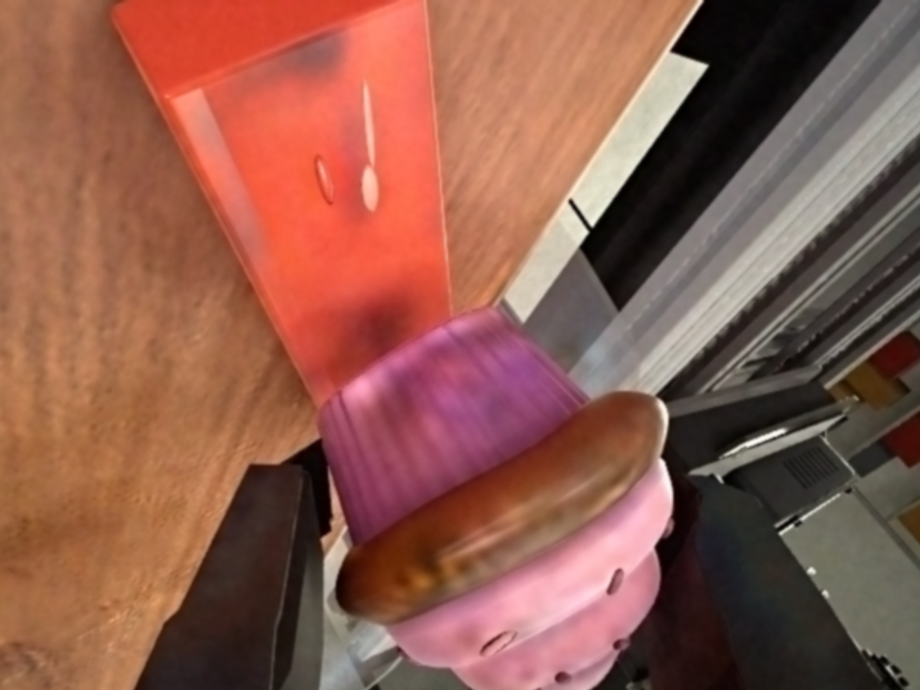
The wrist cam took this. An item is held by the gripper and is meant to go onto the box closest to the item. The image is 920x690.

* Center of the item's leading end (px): [403, 360]
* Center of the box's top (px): [373, 316]
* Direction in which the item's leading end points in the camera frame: [-0.52, -0.85, 0.00]
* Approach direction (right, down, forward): [-0.50, -0.79, 0.36]
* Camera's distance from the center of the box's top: 10.8 cm
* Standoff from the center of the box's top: 1.1 cm
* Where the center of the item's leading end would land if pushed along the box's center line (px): [370, 307]

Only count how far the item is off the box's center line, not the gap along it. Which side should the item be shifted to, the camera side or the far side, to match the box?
The far side, 2 mm.

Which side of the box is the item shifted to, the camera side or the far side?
The camera side, 2 mm.

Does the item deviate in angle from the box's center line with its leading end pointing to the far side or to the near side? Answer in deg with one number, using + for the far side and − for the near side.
-21
